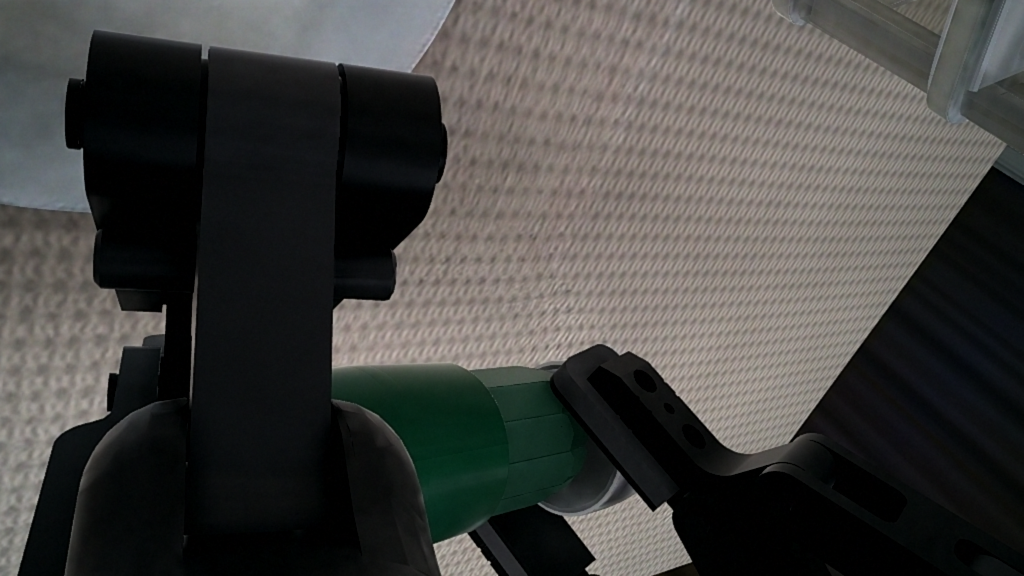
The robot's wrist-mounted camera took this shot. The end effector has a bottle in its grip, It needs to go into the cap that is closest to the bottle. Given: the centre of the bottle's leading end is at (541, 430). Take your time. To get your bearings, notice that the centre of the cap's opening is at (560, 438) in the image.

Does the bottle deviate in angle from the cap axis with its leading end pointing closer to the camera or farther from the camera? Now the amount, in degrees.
0°

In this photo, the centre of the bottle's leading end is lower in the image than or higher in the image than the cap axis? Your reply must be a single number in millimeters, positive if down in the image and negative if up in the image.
-2.8

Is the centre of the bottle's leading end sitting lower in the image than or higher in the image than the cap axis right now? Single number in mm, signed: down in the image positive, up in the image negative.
-2.8

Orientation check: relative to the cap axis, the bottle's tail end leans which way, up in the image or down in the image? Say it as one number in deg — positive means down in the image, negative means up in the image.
0
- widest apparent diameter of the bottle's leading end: 124 px
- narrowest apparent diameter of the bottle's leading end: 91 px
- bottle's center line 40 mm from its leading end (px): (417, 452)
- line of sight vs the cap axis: 40°
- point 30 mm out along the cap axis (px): (475, 455)
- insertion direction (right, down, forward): [0.67, 0.00, 0.74]
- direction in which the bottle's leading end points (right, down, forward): [0.67, 0.00, 0.74]
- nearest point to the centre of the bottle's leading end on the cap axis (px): (543, 441)
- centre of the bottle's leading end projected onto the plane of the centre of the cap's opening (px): (558, 427)
